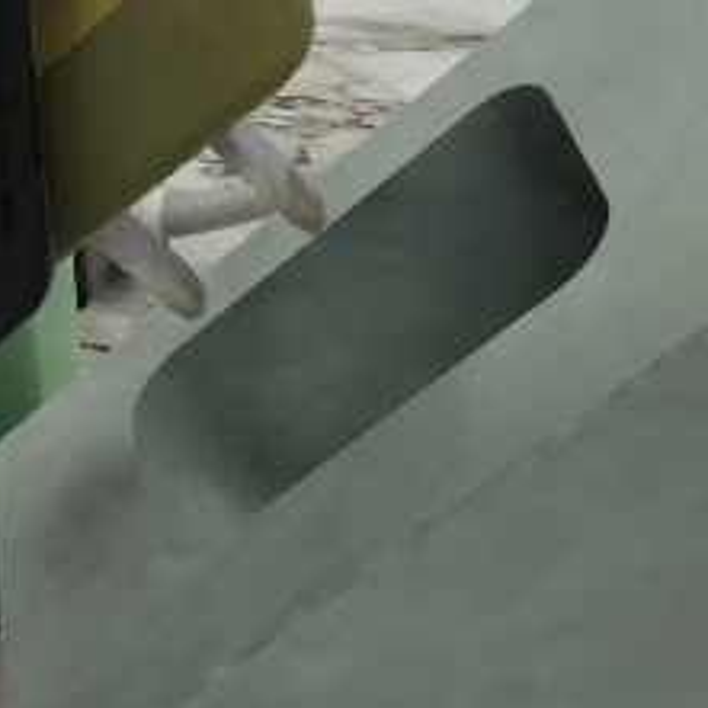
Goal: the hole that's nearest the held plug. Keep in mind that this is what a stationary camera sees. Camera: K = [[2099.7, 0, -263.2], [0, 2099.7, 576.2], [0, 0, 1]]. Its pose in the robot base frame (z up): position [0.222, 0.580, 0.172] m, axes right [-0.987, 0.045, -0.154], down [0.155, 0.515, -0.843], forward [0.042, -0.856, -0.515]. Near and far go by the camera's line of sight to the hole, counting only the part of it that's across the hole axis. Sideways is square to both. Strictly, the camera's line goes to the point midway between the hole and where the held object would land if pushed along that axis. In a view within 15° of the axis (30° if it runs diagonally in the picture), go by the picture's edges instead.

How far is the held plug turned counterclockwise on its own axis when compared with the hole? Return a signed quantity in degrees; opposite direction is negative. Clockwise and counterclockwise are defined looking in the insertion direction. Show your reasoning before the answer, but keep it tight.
Across its leading end, its midline runs from (193, 310) to (327, 213)
Matched to the hole, that would run from (194, 317) to (326, 207)
So it's rolled about 8° clockwise
Answer: -8

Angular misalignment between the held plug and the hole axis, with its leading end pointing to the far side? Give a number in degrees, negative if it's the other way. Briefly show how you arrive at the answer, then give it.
If it were straight, the held plug would be seen about 63° from end-on
It's seen about 65° from end-on
Its tail end leans 65 - 63 = 2° to the far side, so its leading end points to the near side
Answer: -2

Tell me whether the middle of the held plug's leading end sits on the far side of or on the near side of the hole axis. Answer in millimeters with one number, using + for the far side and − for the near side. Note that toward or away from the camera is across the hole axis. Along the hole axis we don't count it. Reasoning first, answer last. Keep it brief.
Leading end at (258, 263), hole at (344, 323)
Gap along the axis ≈ 8.3 mm
Pushed straight in, it lands at (322, 322)
Its miss has a component of 16.2 px to the far side
Scale that way ≈ 5.9 px/mm
Offset = 16.2 / 5.9 = 2.7 mm
Answer: +2.7

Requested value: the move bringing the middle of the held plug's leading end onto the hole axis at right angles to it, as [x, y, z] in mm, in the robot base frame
[-1.1, 2.6, 0.9]

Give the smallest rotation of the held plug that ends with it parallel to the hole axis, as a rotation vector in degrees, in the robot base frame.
[-1, -1, 1]

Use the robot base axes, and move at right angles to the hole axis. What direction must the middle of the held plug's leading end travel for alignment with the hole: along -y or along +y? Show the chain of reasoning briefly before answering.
Move toward the bottom of the picture ≈ -1.2 mm, along [0.77, 0.10, -0.63]
Move to the far side ≈ -2.7 mm, along [0.08, -0.99, -0.07]
y: -1.2 × 0.1 + -2.7 × -0.99 = 2.6 mm
Answer: +y

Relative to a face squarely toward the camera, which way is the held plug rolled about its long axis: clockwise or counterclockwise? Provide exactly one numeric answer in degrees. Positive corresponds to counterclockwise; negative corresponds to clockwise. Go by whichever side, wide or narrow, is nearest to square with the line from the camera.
-24

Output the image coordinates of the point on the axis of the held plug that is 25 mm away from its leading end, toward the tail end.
(47, 71)

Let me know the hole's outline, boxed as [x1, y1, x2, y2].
[126, 61, 628, 587]

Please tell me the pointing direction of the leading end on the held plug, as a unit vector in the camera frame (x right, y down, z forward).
[0.76, 0.56, 0.34]
